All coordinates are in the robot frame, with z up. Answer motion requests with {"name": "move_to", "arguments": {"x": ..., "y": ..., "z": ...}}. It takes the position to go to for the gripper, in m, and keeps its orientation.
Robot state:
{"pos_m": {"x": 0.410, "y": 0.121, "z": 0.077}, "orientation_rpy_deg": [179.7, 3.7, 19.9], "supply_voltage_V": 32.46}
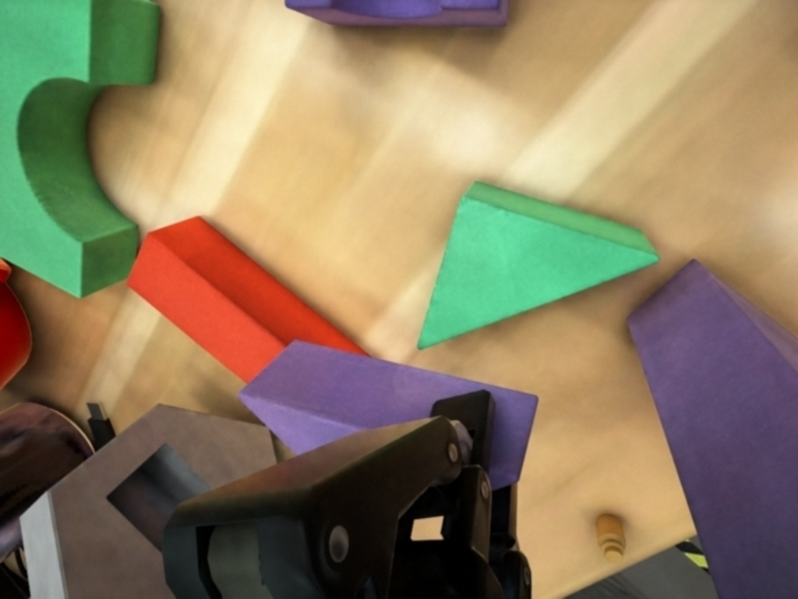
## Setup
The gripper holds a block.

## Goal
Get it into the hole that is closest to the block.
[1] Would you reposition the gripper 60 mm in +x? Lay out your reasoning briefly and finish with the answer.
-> Now at {"x": 0.410, "y": 0.121, "z": 0.077}
Move by {"x": 0.060, "y": 0.000, "z": 0.000}
x: 0.410 + 0.060 = 0.470
y: 0.121 + 0.000 = 0.121
z: 0.077 + 0.000 = 0.077
Final answer: {"name": "move_to", "arguments": {"x": 0.470, "y": 0.121, "z": 0.077}}
